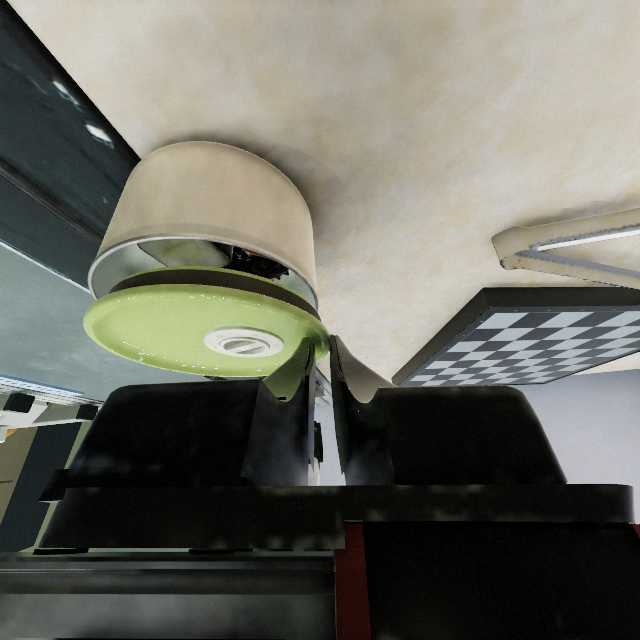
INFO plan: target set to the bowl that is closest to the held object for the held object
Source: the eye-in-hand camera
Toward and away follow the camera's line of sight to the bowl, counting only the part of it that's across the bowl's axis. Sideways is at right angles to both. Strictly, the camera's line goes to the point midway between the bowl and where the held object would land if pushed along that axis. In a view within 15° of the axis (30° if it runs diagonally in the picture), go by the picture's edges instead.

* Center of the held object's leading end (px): (225, 323)
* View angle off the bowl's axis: 61.1°
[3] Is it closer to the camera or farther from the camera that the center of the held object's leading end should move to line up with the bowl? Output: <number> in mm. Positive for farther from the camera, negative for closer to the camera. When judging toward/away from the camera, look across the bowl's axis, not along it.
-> -1
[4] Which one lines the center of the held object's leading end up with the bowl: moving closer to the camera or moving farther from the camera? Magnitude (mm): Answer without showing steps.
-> Closer, 1 mm
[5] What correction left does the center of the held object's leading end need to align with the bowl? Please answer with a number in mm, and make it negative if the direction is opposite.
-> 5
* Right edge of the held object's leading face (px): (314, 334)
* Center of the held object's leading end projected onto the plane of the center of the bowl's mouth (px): (226, 312)
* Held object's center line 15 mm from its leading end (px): (221, 348)
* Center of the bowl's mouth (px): (217, 310)
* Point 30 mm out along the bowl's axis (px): (209, 361)
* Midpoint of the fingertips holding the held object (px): (322, 332)
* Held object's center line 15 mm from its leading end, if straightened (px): (222, 348)
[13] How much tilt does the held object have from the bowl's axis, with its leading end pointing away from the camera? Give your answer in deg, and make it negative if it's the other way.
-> -2.5
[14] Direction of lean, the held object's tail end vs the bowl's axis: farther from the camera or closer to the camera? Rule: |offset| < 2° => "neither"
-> Farther
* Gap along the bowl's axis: 7 mm
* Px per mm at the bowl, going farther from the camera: 0.9
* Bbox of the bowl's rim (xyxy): [94, 238, 315, 347]
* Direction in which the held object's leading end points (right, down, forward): [-0.03, -0.90, 0.43]
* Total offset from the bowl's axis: 5 mm
